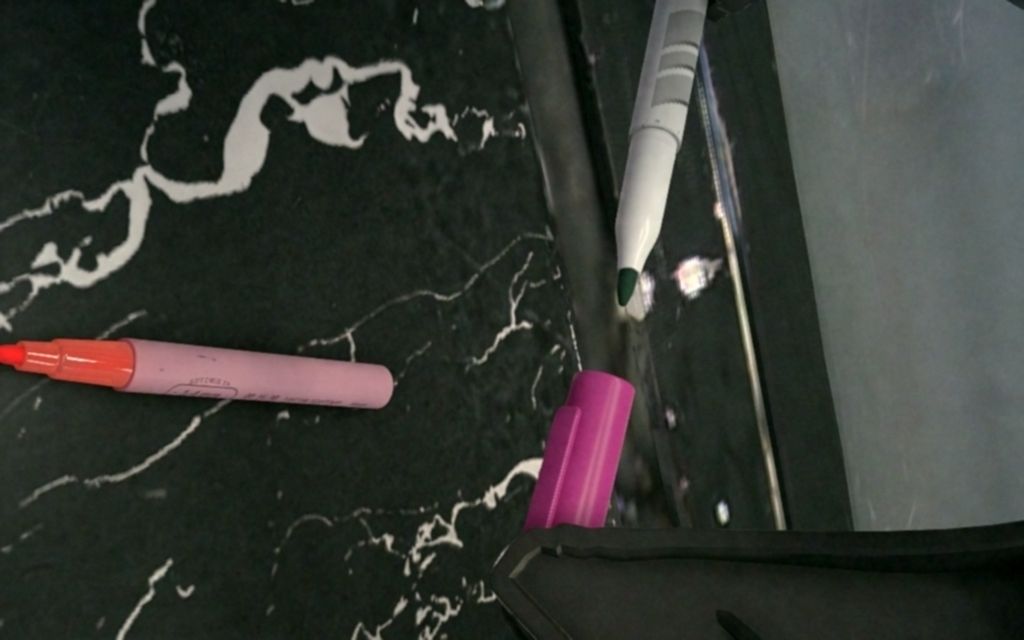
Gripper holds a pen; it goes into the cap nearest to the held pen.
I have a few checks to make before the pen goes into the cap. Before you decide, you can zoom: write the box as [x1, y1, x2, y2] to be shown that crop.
[440, 100, 800, 460]
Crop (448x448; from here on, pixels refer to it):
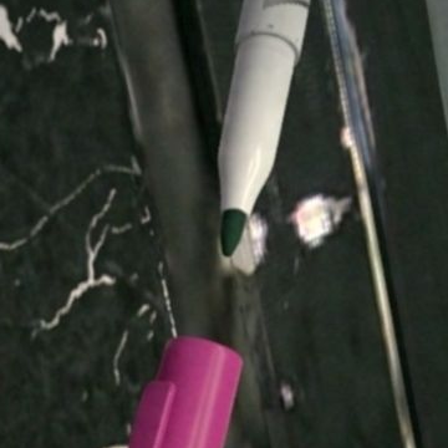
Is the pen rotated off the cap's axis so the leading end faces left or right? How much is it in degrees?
Right, 3°
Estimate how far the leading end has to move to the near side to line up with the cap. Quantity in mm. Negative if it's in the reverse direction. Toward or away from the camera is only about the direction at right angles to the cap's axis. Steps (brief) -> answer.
Leading end at (226, 256), cap at (204, 352)
Gap along the axis ≈ 12.9 mm
Pushed straight in, it lands at (204, 341)
Its miss has a component of 10.3 px to the near side
Scale that way ≈ 2.36 px/mm
Offset = 10.3 / 2.36 = 4.4 mm
So: -4.4
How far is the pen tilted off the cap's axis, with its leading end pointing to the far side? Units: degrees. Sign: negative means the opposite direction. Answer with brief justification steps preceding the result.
Leading end at (226, 256)
30 mm back along its center line: (260, 85)
If it were straight, that would be at (273, 71)
The difference has a component of 14.8 px to the far side
At about 3.39 px/mm, that's 14.8 / 3.39 = 4.4 mm
Its back end leans asin(4.4 / 30) = 8° that way, so its leading end points to the near side
So: -8
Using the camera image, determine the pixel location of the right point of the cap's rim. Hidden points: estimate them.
(237, 360)
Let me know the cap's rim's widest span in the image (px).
67 px
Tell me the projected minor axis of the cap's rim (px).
21 px
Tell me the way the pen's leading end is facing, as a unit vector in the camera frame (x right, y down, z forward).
[-0.21, 0.85, -0.48]
